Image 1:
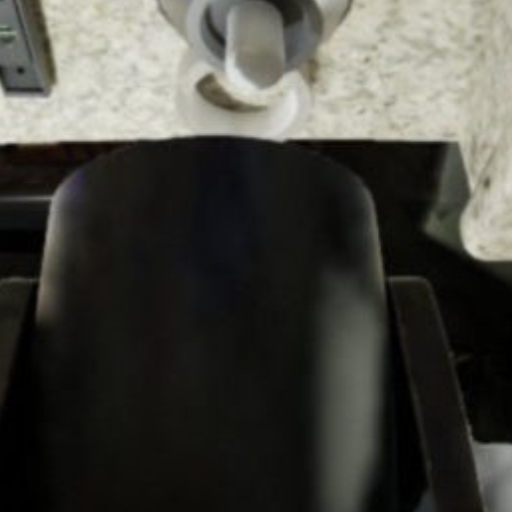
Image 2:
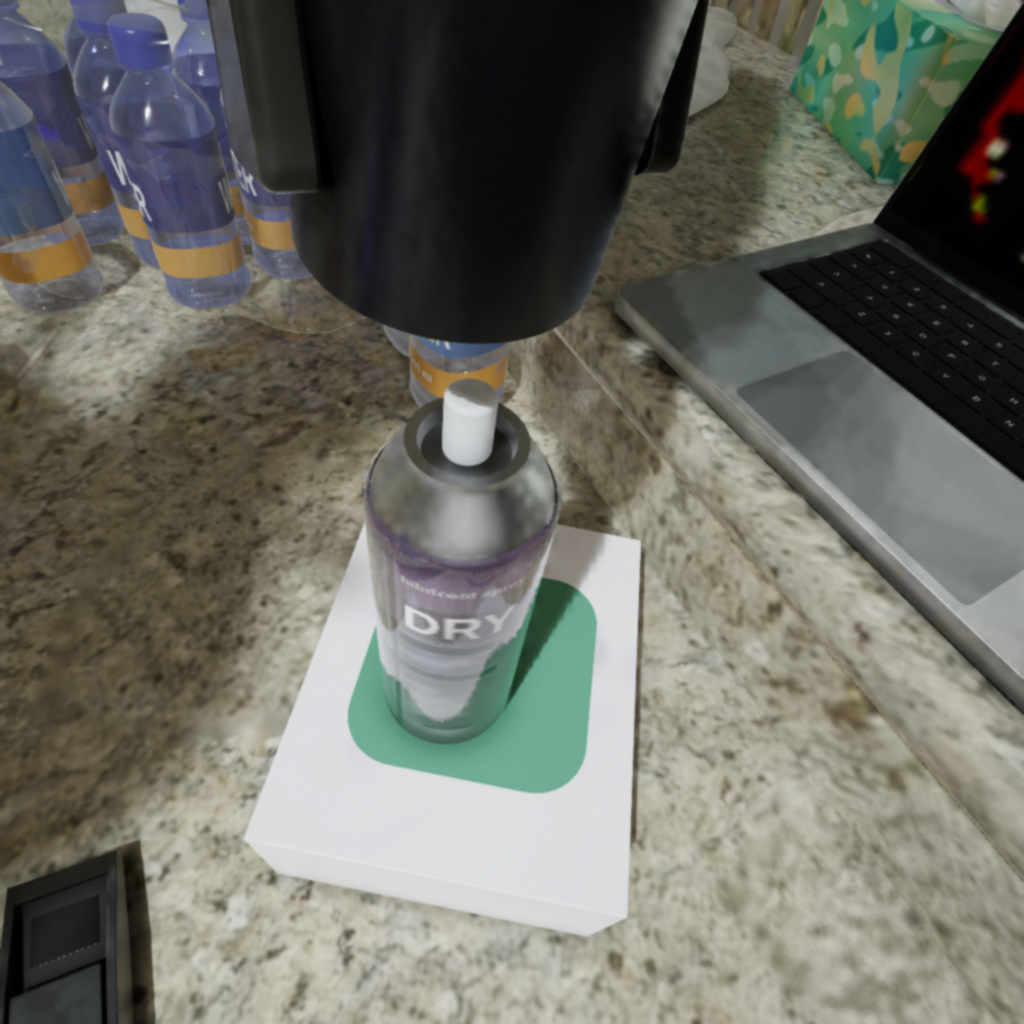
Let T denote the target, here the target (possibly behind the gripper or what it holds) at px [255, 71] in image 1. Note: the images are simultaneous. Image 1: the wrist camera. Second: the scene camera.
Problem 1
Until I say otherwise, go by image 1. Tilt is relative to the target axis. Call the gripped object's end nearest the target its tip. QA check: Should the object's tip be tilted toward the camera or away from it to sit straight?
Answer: The tip should be tilted 6° away from the camera.
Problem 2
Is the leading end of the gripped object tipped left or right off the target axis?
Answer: Left
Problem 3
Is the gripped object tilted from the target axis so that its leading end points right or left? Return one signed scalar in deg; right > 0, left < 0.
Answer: -4
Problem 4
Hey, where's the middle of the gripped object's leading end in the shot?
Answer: (212, 228)
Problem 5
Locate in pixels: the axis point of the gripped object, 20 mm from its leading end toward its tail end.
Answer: (211, 351)
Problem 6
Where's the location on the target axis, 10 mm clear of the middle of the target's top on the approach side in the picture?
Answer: (255, 107)
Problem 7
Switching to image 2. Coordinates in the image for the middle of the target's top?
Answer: (471, 393)
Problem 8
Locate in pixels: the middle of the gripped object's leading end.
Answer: (449, 240)
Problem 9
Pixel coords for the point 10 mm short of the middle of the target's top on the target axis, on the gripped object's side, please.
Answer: (474, 356)
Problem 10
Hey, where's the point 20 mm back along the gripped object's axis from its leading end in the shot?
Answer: (468, 117)
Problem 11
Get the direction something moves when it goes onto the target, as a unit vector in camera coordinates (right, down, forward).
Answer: [-0.11, 0.61, 0.78]
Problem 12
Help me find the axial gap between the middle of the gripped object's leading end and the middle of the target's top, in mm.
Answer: 36.5
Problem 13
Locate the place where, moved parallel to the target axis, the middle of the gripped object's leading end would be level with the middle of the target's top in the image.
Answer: (443, 400)
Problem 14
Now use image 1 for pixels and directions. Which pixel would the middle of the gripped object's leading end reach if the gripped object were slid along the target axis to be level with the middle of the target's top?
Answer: (221, 72)
